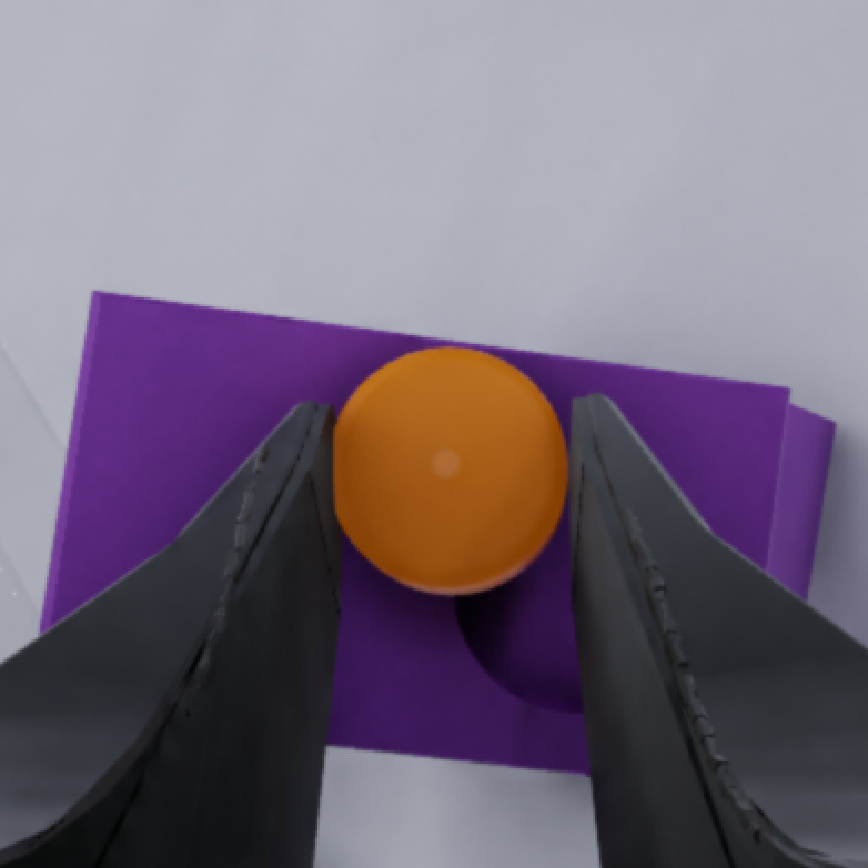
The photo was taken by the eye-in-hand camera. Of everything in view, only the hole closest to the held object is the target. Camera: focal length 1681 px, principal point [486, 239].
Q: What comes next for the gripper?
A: Tilt the held object's rear end 8° right and 11° down in the image, pivoting on its leading end. Move the held object 12.2 mm right and 10.3 mm down in the image. Then guide it straight in.
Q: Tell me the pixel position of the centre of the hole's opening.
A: [579, 584]
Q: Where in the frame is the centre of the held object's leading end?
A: [452, 478]
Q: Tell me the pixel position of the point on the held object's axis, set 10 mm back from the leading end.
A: [446, 464]
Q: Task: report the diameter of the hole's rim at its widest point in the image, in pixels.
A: 256
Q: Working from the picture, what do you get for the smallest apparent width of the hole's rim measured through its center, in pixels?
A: 248
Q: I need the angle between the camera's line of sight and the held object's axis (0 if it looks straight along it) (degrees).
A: 7
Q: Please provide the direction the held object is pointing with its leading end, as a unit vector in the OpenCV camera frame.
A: [0.03, 0.25, 0.97]
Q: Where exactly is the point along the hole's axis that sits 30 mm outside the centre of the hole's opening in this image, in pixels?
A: [641, 641]
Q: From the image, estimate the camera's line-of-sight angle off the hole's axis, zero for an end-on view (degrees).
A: 12
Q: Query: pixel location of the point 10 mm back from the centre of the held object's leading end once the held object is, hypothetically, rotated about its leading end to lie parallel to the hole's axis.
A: [462, 487]
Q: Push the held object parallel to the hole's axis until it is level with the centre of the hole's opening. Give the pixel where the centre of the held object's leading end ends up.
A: [450, 475]
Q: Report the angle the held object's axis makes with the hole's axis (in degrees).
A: 14
